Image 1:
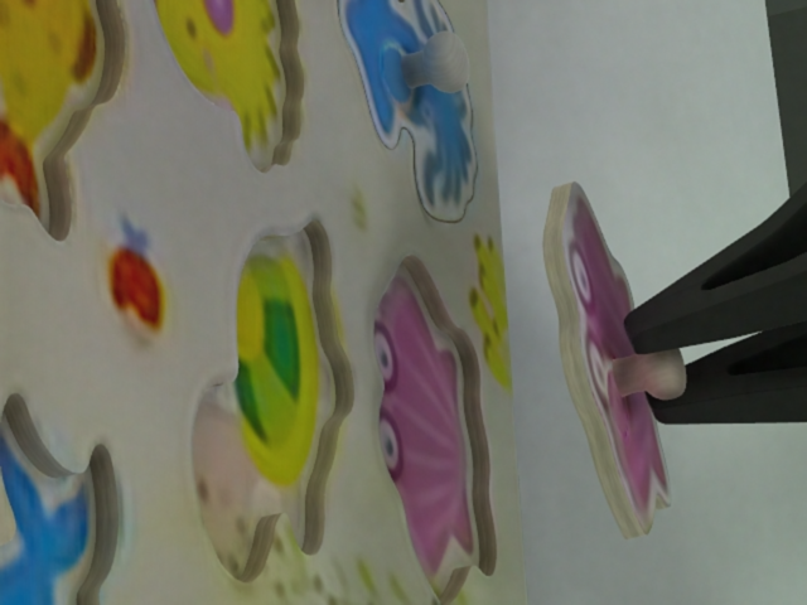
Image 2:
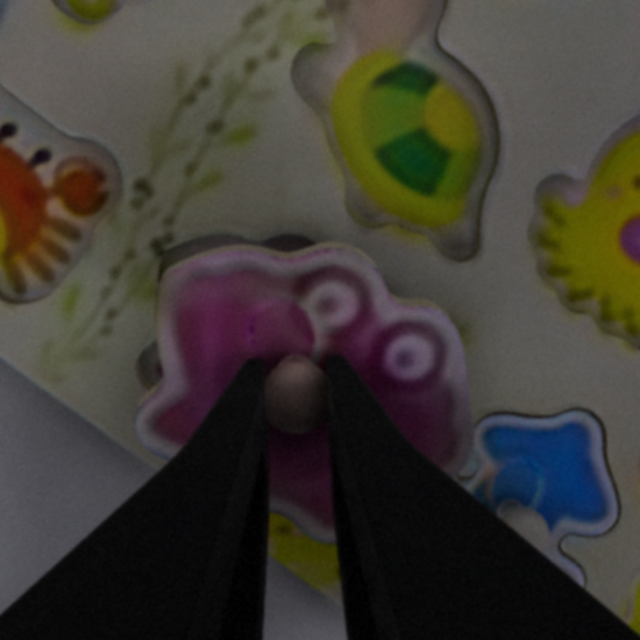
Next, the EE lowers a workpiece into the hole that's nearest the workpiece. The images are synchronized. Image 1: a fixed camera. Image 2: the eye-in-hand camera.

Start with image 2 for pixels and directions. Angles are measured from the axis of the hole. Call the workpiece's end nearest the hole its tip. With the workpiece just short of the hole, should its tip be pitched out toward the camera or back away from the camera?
Back away from the camera
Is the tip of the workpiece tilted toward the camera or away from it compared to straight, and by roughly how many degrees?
Toward the camera, 5°
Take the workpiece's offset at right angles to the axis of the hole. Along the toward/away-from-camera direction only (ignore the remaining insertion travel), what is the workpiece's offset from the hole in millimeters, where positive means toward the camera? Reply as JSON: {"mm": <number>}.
{"mm": 6}
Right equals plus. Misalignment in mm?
8 mm
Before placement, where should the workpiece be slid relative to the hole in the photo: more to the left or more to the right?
It should be slid more to the left.
